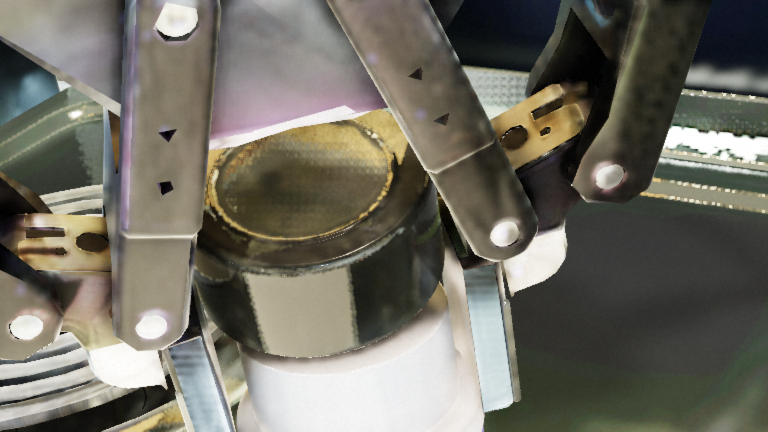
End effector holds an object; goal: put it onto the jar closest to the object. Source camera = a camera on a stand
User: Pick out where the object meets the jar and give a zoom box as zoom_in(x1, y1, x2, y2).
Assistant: zoom_in(130, 32, 530, 432)
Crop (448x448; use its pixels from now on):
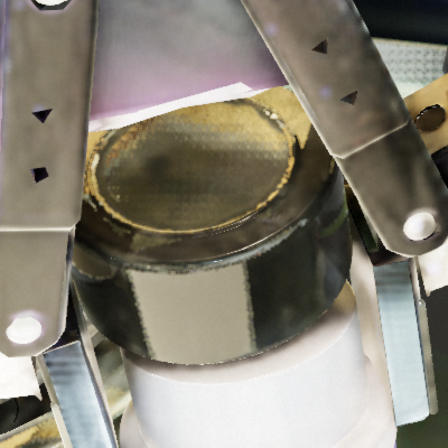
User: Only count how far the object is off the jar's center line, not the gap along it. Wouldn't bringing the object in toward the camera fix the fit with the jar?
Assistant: Yes
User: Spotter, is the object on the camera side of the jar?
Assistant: No
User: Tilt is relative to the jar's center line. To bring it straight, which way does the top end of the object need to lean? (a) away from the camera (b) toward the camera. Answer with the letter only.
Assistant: a
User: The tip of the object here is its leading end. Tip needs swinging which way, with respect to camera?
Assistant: Toward the camera.
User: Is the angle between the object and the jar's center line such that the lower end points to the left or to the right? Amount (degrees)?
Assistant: 0°
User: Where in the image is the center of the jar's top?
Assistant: [235, 312]
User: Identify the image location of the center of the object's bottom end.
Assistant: [213, 258]
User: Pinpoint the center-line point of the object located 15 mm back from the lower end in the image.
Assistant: [199, 189]
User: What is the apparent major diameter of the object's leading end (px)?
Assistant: 279
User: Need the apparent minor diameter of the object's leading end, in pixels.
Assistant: 196
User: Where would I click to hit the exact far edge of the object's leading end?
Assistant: [195, 168]
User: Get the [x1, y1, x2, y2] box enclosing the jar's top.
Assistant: [117, 250, 354, 383]
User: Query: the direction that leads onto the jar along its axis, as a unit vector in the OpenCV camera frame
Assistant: [0.15, 0.87, 0.47]
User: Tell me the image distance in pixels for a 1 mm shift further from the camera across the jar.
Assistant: 3.3
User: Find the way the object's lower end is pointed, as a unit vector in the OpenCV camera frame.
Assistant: [0.11, 0.72, 0.68]
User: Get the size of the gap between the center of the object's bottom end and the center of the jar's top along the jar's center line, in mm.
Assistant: 8
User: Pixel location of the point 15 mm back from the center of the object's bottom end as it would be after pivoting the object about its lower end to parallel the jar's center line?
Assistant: [196, 175]
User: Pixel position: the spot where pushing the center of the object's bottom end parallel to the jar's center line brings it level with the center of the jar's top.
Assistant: [221, 300]
